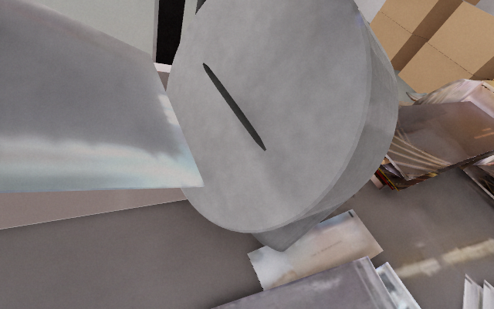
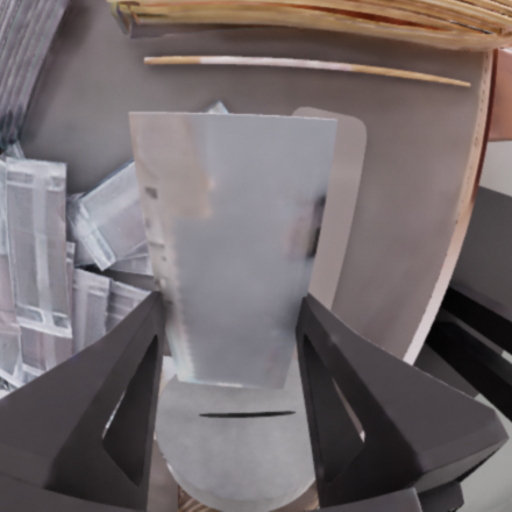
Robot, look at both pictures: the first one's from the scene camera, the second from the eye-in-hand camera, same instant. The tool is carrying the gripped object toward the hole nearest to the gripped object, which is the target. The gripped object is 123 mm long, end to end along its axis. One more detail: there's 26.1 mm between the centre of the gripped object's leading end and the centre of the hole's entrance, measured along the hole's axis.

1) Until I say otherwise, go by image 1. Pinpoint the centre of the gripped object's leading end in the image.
[172, 110]
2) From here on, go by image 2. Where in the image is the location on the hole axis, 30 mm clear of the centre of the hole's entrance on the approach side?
[250, 385]
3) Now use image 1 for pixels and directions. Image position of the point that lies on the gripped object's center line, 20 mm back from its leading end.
[91, 88]
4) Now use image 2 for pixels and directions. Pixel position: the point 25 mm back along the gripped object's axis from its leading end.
[230, 359]
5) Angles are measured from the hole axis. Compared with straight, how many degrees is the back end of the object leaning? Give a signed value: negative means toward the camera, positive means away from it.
-6°
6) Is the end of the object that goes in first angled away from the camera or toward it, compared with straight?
away
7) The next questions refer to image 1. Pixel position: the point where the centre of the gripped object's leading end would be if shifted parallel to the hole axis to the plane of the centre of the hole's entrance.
[237, 122]
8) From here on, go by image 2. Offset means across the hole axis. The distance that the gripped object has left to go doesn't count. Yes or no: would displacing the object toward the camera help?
Yes
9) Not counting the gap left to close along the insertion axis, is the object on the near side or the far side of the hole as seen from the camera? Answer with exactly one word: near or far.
far
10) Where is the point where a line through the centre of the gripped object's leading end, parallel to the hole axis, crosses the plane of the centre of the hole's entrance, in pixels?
[230, 411]
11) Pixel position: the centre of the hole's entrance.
[247, 415]
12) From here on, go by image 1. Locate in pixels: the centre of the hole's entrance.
[230, 101]
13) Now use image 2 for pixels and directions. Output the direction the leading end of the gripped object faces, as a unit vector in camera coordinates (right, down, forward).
[-0.01, 0.88, 0.47]
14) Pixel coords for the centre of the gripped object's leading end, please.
[230, 386]
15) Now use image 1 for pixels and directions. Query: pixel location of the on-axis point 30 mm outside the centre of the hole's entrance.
[152, 80]
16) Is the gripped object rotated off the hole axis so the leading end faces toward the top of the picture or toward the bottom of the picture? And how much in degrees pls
5° down
